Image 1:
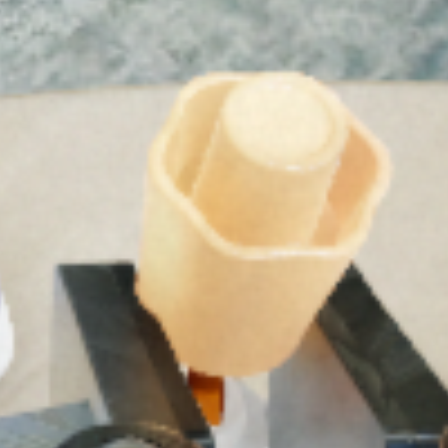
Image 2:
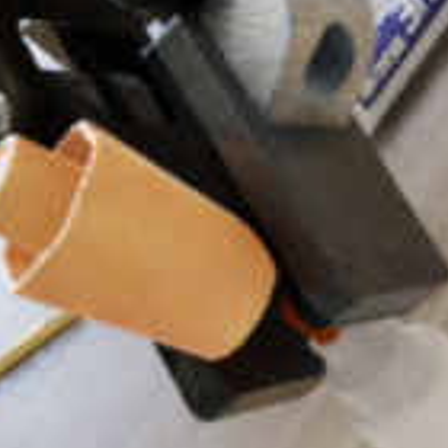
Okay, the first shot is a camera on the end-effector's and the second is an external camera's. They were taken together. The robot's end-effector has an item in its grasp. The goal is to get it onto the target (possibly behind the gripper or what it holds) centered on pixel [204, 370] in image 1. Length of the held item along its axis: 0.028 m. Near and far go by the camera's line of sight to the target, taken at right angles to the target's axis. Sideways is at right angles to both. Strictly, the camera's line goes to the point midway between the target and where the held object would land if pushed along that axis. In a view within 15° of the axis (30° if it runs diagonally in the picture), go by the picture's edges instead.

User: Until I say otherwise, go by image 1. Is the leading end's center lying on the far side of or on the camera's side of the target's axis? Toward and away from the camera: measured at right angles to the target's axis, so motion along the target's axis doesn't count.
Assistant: far side

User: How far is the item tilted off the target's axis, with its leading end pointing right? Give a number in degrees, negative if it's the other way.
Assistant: -12

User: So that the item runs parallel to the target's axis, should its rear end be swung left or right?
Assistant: left

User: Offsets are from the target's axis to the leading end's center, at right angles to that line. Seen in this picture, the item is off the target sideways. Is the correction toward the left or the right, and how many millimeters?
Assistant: Toward the left, 2 mm

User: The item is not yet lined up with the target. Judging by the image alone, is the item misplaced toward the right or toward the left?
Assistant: Toward the right

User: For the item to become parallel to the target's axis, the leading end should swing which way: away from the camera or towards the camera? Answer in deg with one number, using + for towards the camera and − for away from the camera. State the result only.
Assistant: -2

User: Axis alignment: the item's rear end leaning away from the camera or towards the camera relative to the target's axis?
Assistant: away
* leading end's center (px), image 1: (220, 302)
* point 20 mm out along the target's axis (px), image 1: (194, 264)
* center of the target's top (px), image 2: (291, 296)
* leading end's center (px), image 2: (237, 297)
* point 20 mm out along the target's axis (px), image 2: (163, 196)
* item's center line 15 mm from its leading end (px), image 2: (115, 238)
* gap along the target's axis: 6 mm
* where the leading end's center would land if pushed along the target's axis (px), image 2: (276, 326)
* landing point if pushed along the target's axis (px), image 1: (223, 334)
